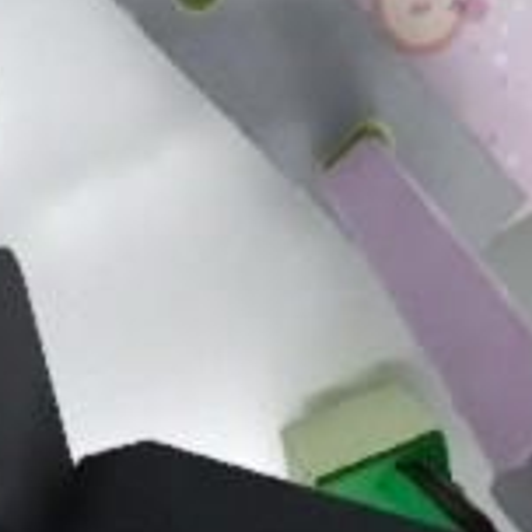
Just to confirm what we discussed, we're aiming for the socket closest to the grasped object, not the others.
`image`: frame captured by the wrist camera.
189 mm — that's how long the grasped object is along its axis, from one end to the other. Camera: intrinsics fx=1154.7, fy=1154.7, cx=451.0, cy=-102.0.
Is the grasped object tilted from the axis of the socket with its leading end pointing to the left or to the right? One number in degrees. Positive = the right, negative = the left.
7
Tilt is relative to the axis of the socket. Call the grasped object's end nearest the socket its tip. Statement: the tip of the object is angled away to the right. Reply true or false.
true
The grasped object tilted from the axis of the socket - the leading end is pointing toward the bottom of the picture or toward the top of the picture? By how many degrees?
Up, 4°
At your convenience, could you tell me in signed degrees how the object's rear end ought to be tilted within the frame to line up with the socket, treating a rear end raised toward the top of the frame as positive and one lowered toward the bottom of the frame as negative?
+4°
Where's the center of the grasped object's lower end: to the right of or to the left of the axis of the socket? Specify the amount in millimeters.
Left, 3 mm
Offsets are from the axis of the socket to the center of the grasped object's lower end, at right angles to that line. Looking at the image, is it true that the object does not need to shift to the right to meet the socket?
No
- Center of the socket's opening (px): [356, 158]
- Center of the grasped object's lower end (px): [352, 164]
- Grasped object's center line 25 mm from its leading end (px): [383, 208]
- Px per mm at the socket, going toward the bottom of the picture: 4.7
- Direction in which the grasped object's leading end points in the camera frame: [-0.31, -0.11, 0.94]
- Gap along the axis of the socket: 5 mm
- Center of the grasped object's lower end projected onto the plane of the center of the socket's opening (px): [344, 158]
